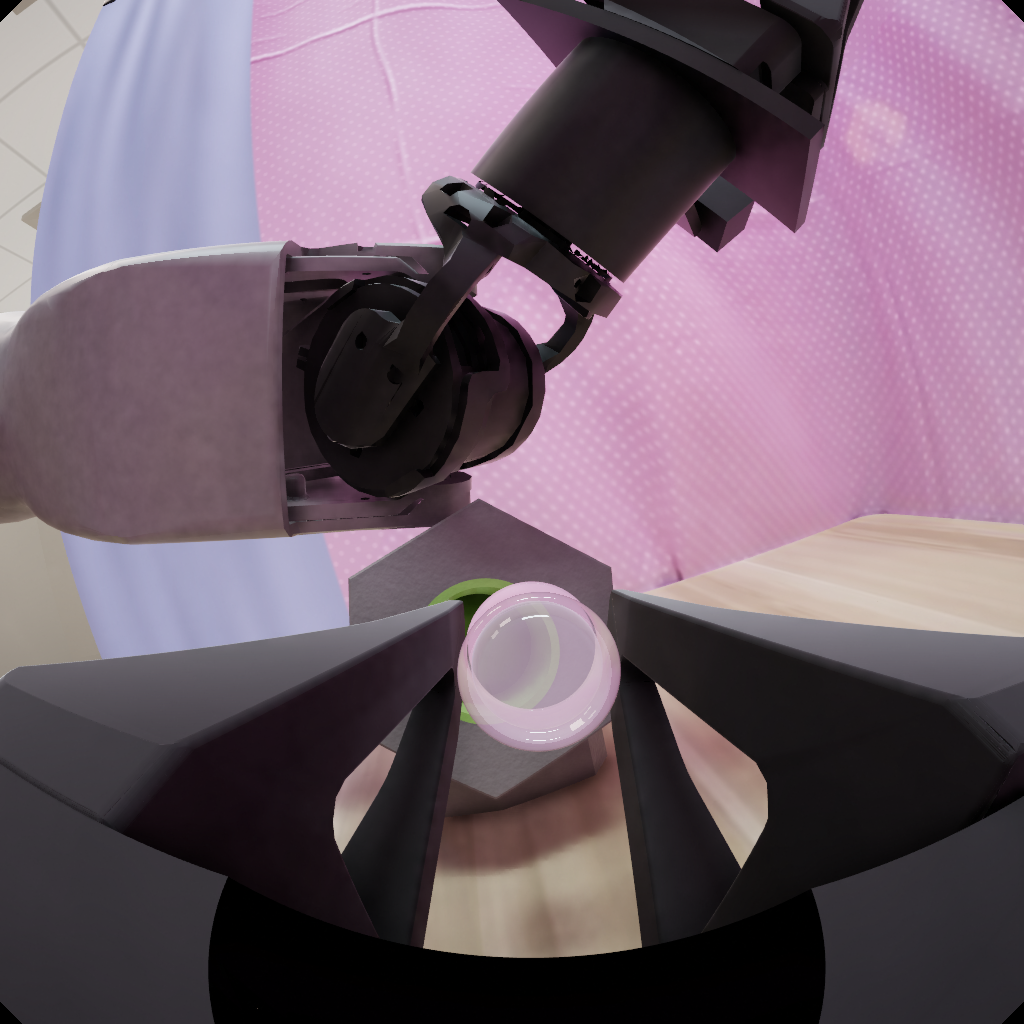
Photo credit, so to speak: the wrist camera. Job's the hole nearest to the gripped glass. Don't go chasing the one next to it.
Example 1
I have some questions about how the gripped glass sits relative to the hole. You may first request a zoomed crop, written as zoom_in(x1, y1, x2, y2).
zoom_in(330, 510, 740, 920)
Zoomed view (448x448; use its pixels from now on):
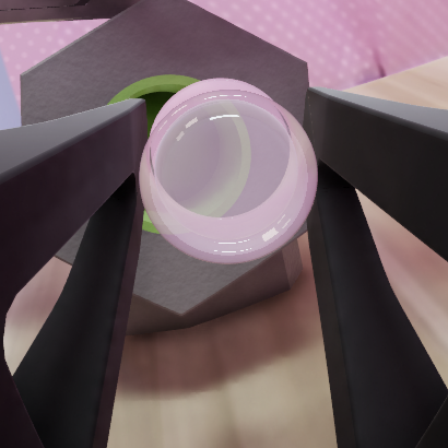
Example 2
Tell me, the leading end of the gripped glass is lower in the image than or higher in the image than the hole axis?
Higher
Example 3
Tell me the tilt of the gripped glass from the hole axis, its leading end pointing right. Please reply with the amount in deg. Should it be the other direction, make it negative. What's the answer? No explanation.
8
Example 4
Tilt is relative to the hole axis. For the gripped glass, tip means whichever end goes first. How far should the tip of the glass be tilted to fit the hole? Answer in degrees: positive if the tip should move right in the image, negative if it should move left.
-8°
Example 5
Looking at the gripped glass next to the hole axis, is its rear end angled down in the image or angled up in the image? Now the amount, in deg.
Down, 1 degree
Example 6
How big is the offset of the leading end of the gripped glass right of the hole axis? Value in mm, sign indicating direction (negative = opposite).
11.2
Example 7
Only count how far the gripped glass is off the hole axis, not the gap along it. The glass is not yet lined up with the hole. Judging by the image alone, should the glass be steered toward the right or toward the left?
Toward the left
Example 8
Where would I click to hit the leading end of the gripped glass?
(220, 149)
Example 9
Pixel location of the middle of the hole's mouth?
(171, 155)
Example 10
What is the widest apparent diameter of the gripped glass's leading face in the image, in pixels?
143 px
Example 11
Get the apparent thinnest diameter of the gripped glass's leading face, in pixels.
140 px
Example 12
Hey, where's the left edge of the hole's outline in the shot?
(98, 154)
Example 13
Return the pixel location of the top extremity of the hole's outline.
(171, 84)
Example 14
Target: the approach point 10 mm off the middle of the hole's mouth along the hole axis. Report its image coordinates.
(174, 158)
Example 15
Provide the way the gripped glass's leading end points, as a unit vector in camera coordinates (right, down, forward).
[0.02, 0.20, 0.98]
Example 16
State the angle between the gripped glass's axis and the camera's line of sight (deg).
4 degrees
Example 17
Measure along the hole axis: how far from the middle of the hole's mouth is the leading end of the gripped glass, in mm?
Can't tell exactly from nearly end-on: probably 0 to 12 mm. A look from the side would settle it.
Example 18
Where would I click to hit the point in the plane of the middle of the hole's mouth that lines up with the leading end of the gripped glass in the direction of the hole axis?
(218, 148)
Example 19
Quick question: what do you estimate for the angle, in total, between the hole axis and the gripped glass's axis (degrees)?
8 degrees
